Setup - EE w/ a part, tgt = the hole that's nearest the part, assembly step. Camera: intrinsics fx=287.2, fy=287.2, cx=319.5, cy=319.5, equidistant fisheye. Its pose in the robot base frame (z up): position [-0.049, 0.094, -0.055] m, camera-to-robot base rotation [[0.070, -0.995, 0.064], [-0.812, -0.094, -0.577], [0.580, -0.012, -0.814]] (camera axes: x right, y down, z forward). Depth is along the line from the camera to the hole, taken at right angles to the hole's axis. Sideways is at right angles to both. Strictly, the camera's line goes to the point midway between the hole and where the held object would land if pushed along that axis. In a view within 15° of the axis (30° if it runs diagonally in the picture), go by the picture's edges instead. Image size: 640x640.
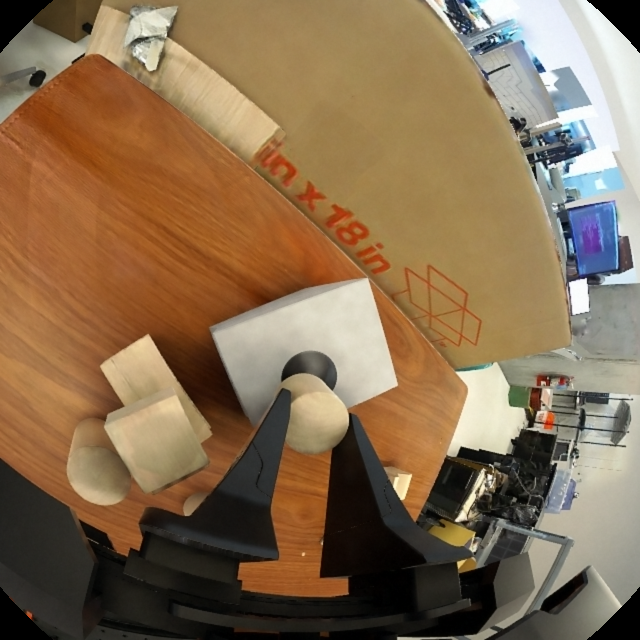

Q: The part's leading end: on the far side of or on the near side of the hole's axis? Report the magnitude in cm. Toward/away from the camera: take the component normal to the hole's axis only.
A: far side, 0.53 cm

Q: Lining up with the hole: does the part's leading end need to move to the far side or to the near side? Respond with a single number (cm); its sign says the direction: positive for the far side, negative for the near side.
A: -0.53

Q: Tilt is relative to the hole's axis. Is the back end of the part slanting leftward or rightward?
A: It slants rightward.

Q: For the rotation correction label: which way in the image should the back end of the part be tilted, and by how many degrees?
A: Left, 2°
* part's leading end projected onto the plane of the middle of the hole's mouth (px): [299, 395]

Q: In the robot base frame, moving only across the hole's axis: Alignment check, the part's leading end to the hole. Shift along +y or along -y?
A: -y

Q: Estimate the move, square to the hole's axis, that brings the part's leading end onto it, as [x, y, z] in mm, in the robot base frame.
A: [9.5, -4.0, 3.0]

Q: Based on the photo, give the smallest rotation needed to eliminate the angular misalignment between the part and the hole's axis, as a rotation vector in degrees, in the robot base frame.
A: [-1, -1, 0]
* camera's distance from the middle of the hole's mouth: 15.3 cm
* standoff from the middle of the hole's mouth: 0.81 cm
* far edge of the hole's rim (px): [322, 400]
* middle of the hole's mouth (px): [309, 378]
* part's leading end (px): [301, 400]

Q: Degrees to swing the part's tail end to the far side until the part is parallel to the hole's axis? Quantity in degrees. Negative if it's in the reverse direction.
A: 1
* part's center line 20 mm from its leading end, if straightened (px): [310, 416]
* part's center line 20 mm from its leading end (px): [311, 415]
